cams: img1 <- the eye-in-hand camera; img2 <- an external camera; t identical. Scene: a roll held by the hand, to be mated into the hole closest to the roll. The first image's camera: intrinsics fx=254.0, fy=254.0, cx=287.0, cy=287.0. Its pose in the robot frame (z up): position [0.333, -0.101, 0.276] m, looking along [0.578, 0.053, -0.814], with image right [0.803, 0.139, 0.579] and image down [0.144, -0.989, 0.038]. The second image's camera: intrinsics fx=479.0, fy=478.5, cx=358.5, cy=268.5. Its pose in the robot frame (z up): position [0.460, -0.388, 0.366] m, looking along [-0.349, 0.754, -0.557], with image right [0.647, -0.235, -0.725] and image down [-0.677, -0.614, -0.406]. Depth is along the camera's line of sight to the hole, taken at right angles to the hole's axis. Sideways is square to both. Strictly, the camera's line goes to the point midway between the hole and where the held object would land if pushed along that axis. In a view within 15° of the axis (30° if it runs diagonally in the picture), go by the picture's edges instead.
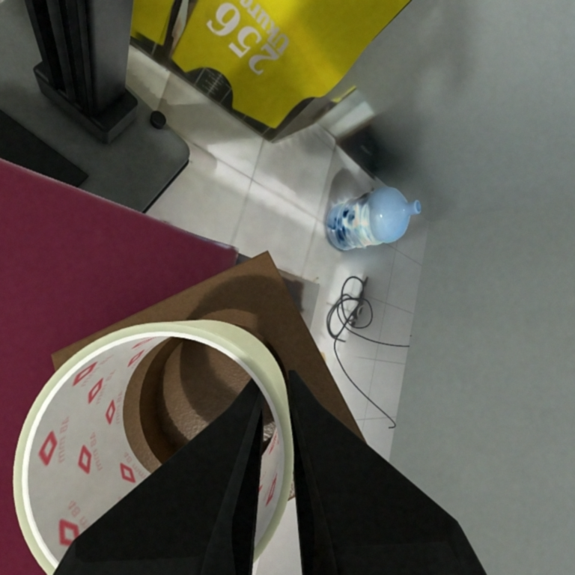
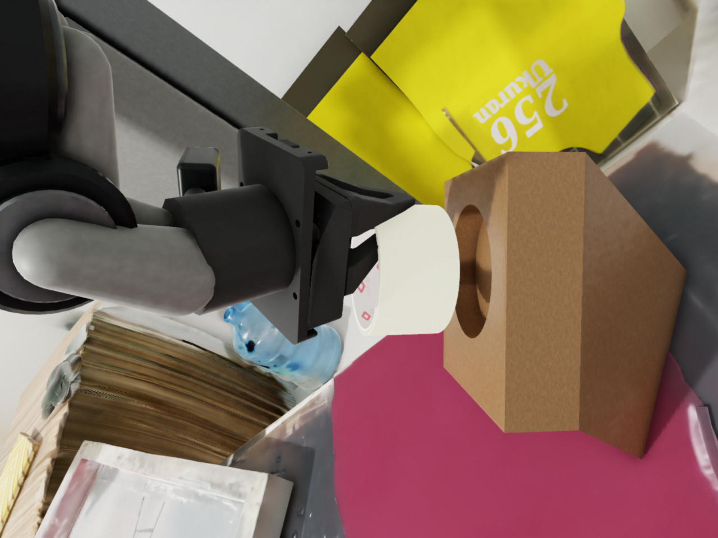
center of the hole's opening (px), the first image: (214, 396)
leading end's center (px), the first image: (202, 406)
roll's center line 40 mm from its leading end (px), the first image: (167, 448)
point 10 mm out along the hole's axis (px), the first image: (208, 399)
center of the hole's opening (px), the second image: (468, 271)
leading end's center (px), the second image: (433, 269)
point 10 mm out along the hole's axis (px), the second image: (454, 271)
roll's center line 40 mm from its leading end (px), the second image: (375, 269)
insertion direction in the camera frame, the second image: [1.00, -0.01, 0.07]
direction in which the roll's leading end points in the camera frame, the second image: [0.98, 0.00, 0.22]
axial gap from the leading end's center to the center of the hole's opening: 24.6 mm
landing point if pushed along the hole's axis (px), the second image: (469, 268)
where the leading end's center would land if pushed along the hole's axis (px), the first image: (217, 397)
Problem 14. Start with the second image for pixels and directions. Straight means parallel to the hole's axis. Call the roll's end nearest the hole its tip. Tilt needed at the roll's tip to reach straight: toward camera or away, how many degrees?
Toward, 9°
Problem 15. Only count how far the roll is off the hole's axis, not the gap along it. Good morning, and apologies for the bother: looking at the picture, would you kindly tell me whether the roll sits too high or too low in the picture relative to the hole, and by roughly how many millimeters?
Too high, by 1.6 mm
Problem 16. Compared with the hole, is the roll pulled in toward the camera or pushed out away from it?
Pulled in
